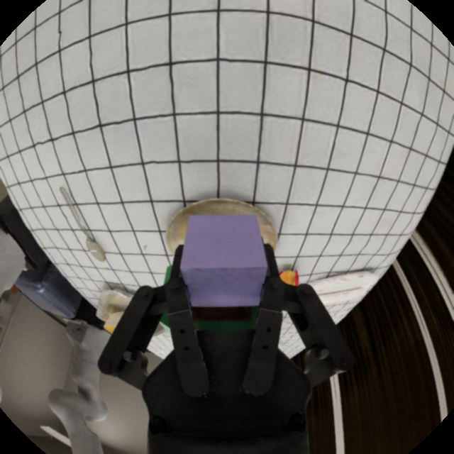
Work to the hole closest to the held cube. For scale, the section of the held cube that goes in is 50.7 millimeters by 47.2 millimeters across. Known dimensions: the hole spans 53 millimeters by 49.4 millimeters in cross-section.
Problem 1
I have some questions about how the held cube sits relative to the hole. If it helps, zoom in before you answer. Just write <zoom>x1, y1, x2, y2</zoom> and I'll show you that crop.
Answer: <zoom>120, 180, 280, 340</zoom>
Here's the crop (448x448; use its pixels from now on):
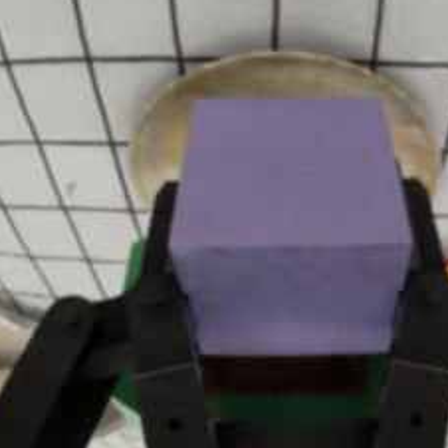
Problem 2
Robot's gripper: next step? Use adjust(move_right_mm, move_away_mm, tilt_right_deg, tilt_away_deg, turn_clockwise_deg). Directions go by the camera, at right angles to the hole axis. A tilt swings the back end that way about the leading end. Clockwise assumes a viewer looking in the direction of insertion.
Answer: adjust(-8.0, -1.8, 0, -2, 0)
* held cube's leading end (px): (294, 285)
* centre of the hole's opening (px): (268, 315)
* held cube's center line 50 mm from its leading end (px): (293, 159)
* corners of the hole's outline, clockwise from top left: (190, 250), (348, 249), (360, 387), (175, 387)
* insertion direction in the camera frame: [-0.01, 0.74, 0.67]
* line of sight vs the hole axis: 29°
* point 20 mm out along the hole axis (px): (265, 280)
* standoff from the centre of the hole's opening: 14.3 mm
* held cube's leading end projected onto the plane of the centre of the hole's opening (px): (294, 309)
